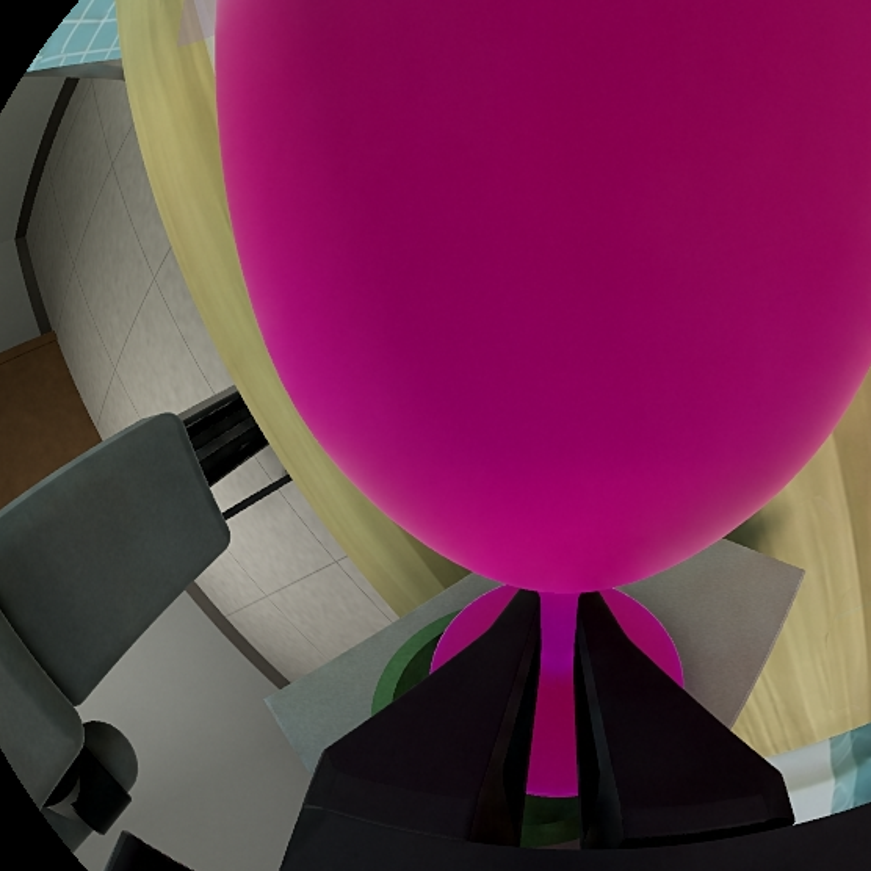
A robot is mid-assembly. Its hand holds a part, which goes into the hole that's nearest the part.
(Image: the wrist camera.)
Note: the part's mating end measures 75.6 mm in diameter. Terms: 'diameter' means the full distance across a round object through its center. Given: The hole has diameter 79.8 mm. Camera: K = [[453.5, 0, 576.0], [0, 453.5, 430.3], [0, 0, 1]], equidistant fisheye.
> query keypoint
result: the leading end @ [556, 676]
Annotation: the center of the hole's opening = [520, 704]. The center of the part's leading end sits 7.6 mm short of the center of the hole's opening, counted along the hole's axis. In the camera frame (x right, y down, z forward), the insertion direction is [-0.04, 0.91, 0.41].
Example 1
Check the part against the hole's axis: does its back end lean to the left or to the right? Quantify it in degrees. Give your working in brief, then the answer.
Leading end at [556, 676]
50 mm back along its center line: [559, 579]
If it were straight, that would be at [560, 551]
The difference has a component of 2.8 px to the left
At about 4.54 px/mm, that's 2.8 / 4.54 = 0.6 mm
Its back end leans asin(0.6 / 50) = 1° that way, so its leading end points to the right
So: left, 1°

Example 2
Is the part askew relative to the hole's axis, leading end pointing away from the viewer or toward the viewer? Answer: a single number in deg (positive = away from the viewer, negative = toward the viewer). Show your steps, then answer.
If it were straight, the part would be seen about 35° from end-on
It's seen about 25° from end-on
Its back end leans 35 - 25 = 10° toward the viewer, so its leading end points away from the viewer
So: 10

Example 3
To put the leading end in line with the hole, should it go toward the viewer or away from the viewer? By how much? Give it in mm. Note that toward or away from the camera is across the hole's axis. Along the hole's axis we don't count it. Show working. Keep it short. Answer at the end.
Leading end at [556, 676], hole at [520, 704]
Gap along the axis ≈ 7.6 mm
Pushed straight in, it lands at [556, 689]
Its miss has a component of 13.8 px away from the viewer
Scale that way ≈ 2.63 px/mm
Offset = 13.8 / 2.63 = 5.2 mm
So: toward, 5.2 mm
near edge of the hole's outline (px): [522, 825]
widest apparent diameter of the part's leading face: 251 px
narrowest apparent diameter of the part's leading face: 217 px
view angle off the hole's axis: 31°
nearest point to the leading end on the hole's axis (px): [519, 691]
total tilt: 10°
